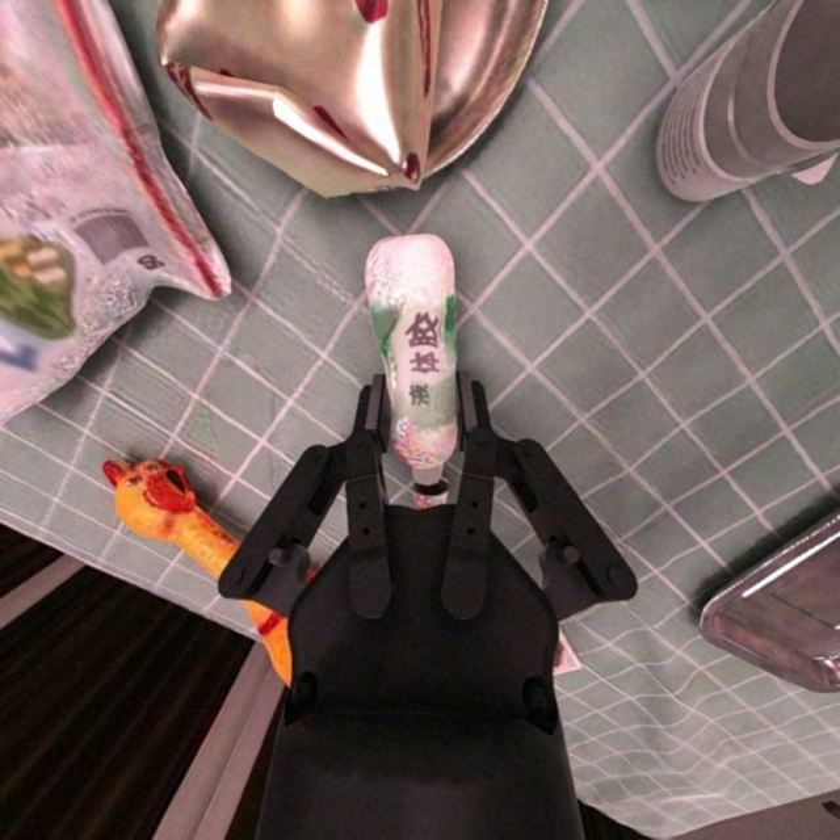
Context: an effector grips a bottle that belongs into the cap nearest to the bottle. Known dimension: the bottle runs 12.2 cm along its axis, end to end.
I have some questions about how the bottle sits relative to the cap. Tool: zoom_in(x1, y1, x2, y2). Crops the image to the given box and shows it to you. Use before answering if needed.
zoom_in(340, 370, 520, 550)
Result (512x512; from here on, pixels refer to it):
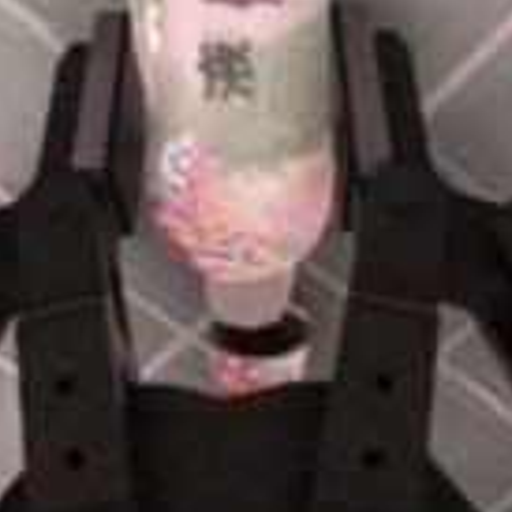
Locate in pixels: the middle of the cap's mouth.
(260, 329)
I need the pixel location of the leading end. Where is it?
(252, 300)
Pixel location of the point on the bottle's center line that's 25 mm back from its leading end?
(242, 197)
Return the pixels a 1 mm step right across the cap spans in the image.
4.6
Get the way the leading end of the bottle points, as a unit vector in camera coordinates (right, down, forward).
[0.09, 0.89, 0.45]
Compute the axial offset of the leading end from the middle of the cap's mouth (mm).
9.8
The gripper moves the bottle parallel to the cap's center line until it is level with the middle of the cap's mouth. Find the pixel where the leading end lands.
(252, 338)
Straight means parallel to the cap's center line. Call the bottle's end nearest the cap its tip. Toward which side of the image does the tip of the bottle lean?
Right
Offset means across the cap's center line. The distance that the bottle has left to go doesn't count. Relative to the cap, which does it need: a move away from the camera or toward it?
away
